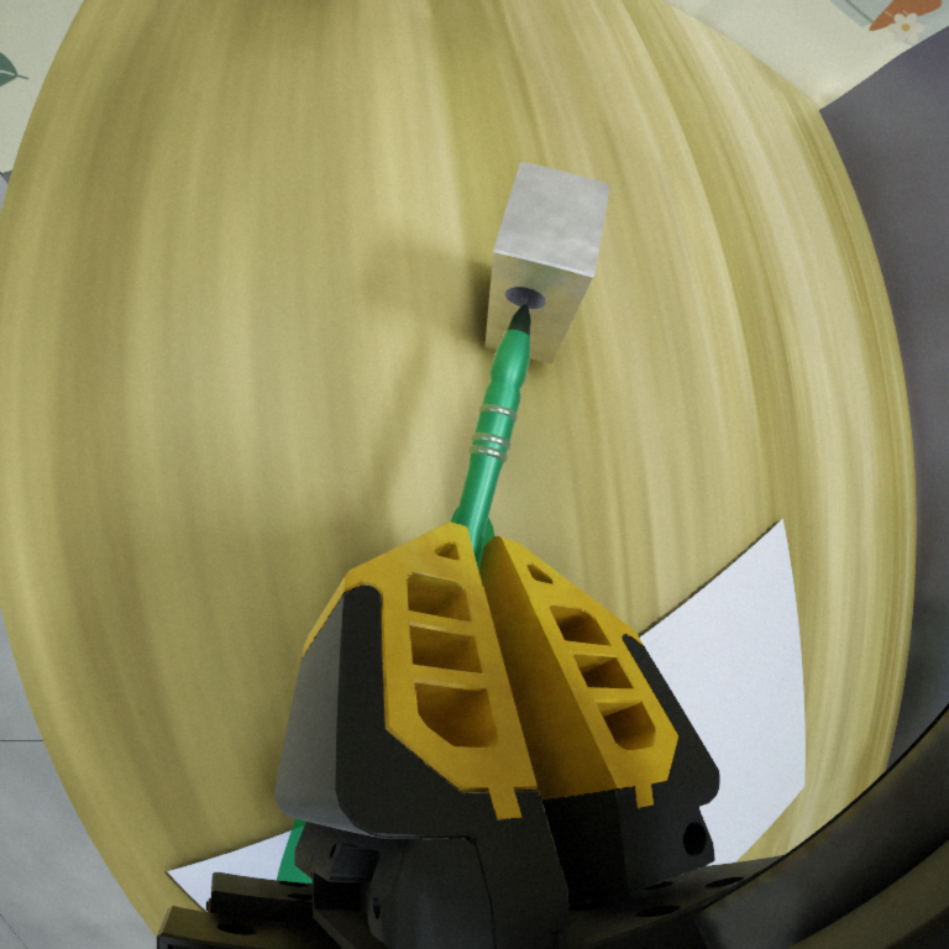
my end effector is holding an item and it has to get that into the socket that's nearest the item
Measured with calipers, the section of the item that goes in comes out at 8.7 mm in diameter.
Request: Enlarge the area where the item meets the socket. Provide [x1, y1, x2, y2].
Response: [430, 240, 590, 400]
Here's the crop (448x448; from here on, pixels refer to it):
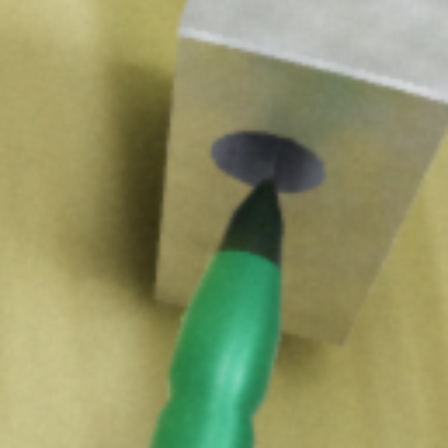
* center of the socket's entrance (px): [268, 163]
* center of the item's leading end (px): [267, 184]
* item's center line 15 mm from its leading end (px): [231, 327]
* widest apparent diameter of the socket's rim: 118 px
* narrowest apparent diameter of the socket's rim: 56 px
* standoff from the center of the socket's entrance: 0.1 mm
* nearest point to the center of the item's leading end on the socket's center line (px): [267, 163]
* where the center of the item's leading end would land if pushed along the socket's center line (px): [267, 183]
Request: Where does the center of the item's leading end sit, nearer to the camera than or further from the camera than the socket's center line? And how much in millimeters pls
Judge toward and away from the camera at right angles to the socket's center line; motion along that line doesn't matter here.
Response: 3.8 mm further
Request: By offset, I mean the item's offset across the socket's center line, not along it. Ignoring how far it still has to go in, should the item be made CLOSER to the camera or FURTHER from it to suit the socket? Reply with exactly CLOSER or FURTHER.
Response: CLOSER
